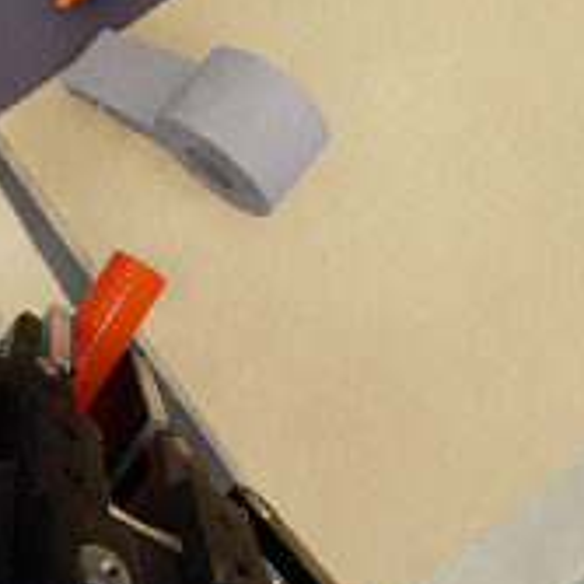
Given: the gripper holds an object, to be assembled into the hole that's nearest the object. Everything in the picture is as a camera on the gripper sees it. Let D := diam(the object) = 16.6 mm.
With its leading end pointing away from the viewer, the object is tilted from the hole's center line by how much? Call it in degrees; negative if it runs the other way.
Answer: 2

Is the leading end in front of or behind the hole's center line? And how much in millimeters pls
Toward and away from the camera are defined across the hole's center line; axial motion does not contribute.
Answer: Can't tell exactly from this view: somewhere between 7 mm in front and 9 mm behind. A closer look or another angle would help.

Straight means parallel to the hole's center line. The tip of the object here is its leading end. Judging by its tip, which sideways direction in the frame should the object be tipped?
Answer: Right

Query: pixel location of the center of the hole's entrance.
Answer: [209, 168]

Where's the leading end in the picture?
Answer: [141, 265]

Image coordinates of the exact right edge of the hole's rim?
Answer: [234, 189]

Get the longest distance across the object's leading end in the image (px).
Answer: 61

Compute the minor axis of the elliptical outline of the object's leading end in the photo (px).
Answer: 6

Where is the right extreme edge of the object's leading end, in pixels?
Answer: [167, 281]

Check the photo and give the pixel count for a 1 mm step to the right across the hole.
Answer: 3.6

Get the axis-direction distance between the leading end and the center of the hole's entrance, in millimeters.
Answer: 33

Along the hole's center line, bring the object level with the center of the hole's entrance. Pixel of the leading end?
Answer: [218, 174]
